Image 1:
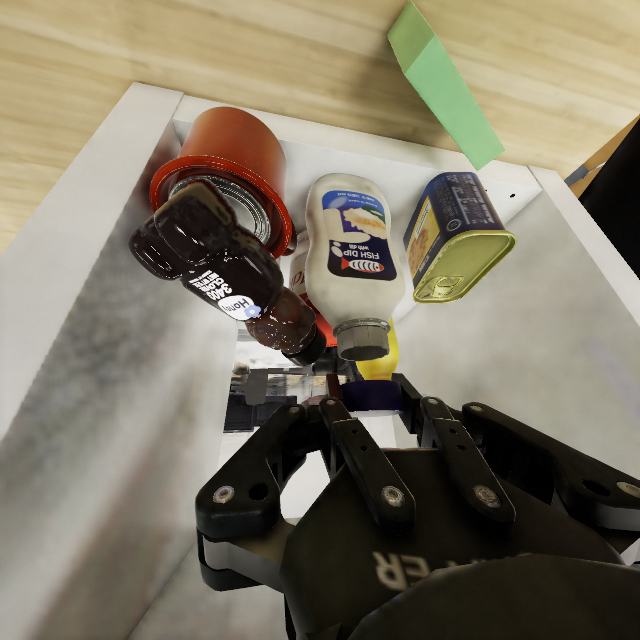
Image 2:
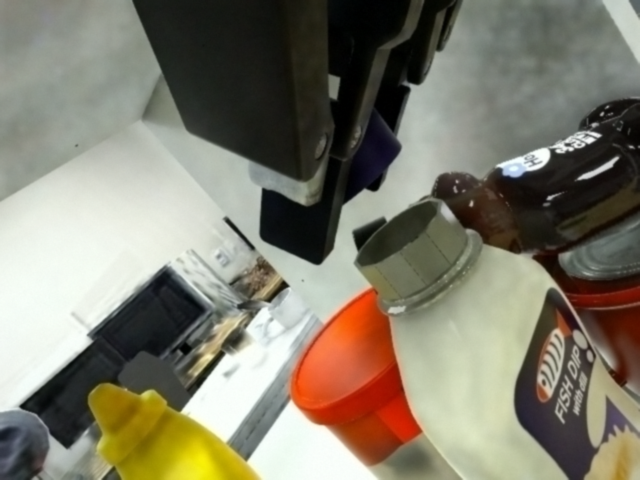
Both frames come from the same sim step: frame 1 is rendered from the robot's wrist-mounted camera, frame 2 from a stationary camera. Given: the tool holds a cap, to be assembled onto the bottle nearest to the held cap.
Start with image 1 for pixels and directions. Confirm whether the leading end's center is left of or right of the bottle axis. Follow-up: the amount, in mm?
right, 0.4 mm

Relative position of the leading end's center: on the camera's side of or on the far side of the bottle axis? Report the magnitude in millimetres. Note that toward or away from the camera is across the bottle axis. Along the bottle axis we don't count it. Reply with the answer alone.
far side, 2.0 mm

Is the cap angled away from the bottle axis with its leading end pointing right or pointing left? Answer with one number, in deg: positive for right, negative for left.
0

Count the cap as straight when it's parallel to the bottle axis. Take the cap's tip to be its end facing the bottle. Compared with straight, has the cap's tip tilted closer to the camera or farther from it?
Farther from the camera.
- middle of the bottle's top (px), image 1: (363, 354)
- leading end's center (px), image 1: (367, 386)
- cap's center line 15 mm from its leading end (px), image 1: (369, 411)
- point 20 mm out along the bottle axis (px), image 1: (366, 383)
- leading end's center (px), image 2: (350, 186)
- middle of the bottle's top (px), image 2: (396, 232)
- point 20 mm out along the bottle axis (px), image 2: (357, 185)
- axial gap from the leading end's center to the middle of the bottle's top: 21.2 mm
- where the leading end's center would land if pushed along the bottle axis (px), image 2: (390, 236)
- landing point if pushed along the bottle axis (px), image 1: (364, 354)
